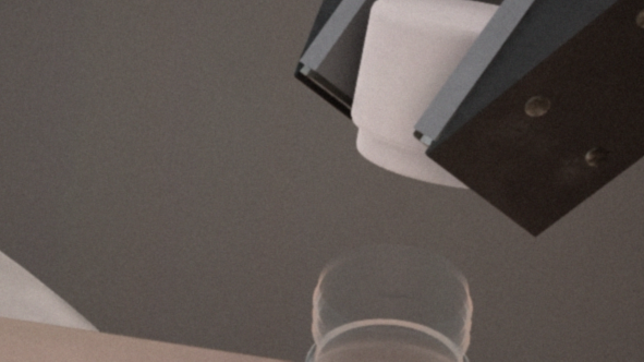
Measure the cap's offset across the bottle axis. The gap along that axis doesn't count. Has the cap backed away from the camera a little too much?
Yes

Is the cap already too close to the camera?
No

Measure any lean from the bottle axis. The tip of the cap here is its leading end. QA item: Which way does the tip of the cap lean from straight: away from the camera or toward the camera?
The tip leans 15° toward the camera.

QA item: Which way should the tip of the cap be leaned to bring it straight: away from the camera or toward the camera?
The tip should be leaned 15° away from the camera.

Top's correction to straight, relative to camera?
15° toward the camera.

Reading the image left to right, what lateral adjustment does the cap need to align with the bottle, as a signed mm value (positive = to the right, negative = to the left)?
-6.8 mm

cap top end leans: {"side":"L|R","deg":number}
{"side":"R","deg":6}

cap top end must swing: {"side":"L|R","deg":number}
{"side":"L","deg":6}
